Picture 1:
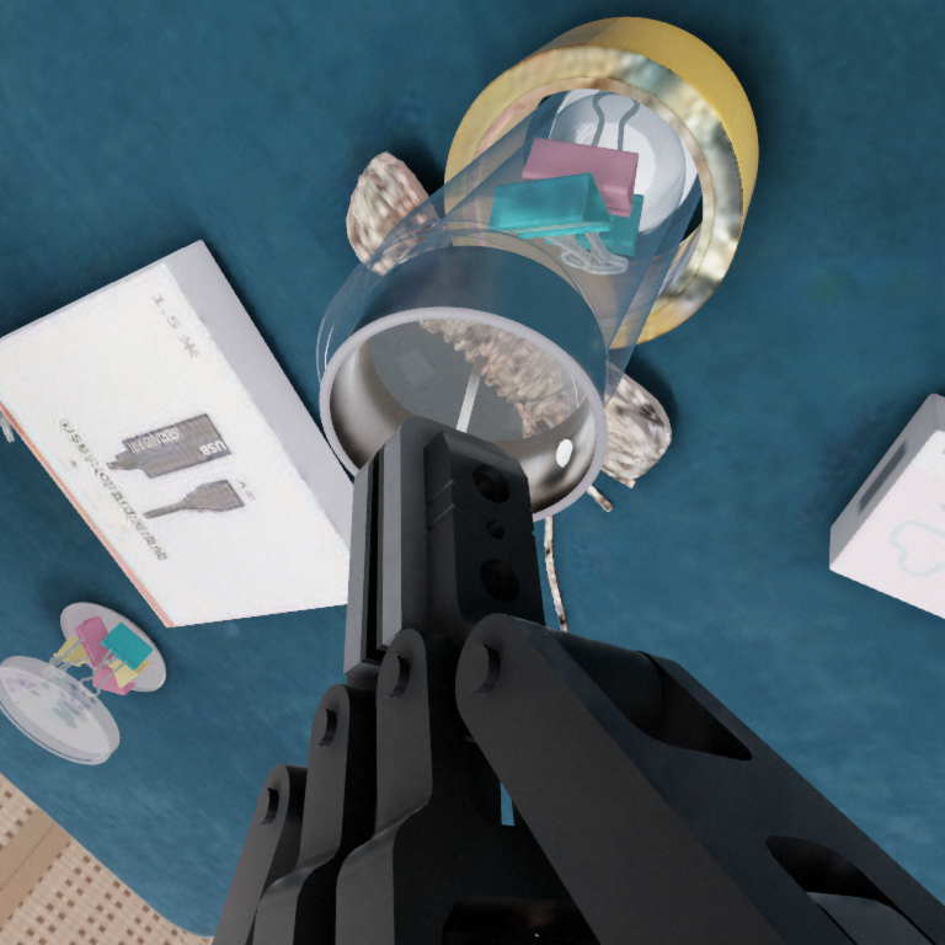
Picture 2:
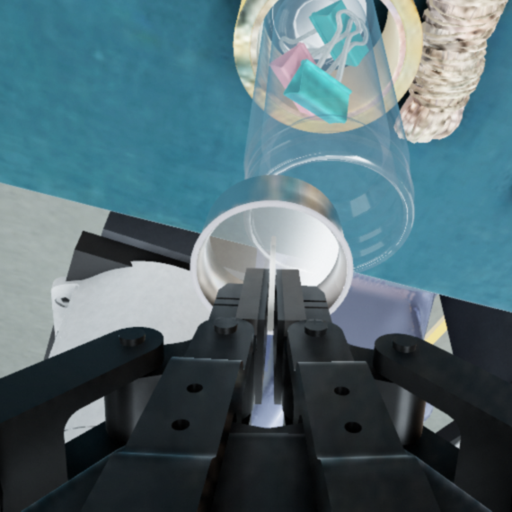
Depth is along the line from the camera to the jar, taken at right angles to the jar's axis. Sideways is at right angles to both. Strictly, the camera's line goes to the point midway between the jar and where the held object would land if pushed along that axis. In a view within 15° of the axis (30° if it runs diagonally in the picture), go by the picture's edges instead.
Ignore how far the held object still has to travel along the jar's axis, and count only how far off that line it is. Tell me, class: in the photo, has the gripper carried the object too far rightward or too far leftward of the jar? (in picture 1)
It has carried it too far rightward.

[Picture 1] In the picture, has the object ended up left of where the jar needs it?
No

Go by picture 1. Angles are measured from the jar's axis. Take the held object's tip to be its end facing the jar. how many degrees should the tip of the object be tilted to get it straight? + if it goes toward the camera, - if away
-2°

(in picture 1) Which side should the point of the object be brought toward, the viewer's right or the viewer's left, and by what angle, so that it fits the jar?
The viewer's right, 13°

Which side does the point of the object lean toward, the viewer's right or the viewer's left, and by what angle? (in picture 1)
The viewer's left, 13°

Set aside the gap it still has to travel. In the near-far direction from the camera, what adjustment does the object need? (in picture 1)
Move it farther from the camera.

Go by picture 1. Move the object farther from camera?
Yes
